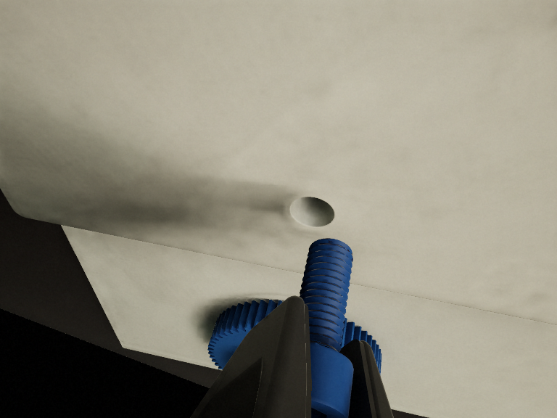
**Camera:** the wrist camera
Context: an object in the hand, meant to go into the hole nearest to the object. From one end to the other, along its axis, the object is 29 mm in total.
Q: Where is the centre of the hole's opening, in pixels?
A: (311, 212)

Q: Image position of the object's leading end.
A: (331, 251)

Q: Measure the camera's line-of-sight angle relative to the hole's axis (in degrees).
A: 49 degrees

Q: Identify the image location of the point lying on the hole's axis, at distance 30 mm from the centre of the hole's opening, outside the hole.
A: (282, 351)

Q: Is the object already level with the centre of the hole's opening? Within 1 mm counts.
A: no

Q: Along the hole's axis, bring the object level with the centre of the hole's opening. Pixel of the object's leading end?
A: (338, 208)

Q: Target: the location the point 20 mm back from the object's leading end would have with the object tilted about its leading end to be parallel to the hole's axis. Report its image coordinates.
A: (313, 355)

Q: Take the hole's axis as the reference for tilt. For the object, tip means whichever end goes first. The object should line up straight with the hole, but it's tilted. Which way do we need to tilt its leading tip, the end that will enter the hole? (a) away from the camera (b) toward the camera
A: a

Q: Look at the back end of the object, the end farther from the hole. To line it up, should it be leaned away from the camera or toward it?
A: Toward it

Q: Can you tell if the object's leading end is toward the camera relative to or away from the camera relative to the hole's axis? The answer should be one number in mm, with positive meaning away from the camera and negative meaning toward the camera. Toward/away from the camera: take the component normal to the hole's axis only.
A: -3

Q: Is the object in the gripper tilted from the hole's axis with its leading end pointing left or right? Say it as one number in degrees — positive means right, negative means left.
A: 0
